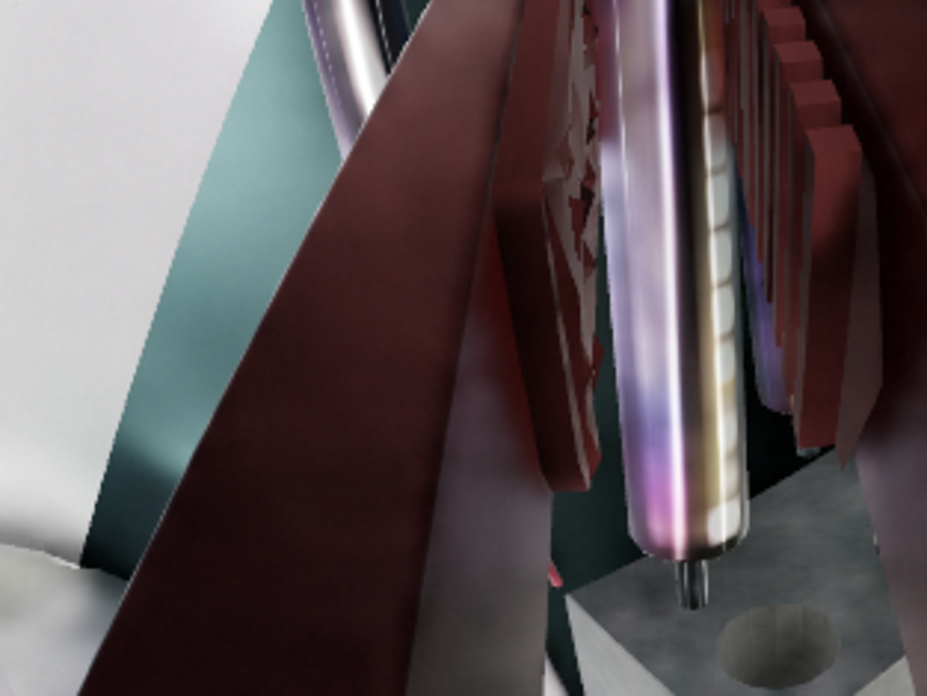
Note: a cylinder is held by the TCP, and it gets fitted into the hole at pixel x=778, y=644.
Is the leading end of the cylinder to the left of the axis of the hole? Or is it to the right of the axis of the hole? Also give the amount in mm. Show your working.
Leading end at (693, 603), hole at (778, 644)
Gap along the axis ≈ 5.5 mm
Pushed straight in, it lands at (696, 634)
Its miss has a component of 81.4 px left
Scale that way ≈ 9.85 px/mm
Offset = 81.4 / 9.85 = 8.3 mm
=> 8.3 mm left
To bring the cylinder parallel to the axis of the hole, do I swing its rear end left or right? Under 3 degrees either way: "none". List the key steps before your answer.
Leading end at (693, 603)
50 mm back along its center line: (663, 156)
If it were straight, that would be at (653, 170)
The difference has a component of 8.7 px right
At about 12.28 px/mm, that's 8.7 / 12.28 = 0.7 mm
Its rear end leans asin(0.7 / 50) = 1° that way, so its leading end points left
=> none
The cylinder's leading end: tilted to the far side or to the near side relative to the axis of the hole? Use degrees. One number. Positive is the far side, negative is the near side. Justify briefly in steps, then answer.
Leading end at (693, 603)
50 mm back along its center line: (663, 156)
If it were straight, that would be at (653, 170)
The difference has a component of 15.2 px to the far side
At about 4.12 px/mm, that's 15.2 / 4.12 = 3.7 mm
Its rear end leans asin(3.7 / 50) = 4° that way, so its leading end points to the near side
=> -4
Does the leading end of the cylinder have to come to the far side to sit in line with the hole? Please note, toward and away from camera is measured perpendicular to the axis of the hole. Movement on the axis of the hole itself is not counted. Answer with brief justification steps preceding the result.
Leading end at (693, 603), hole at (778, 644)
Gap along the axis ≈ 5.5 mm
Pushed straight in, it lands at (696, 634)
Its miss has a component of 16.0 px to the far side
Scale that way ≈ 6.61 px/mm
Offset = 16.0 / 6.61 = 2.4 mm
=> no
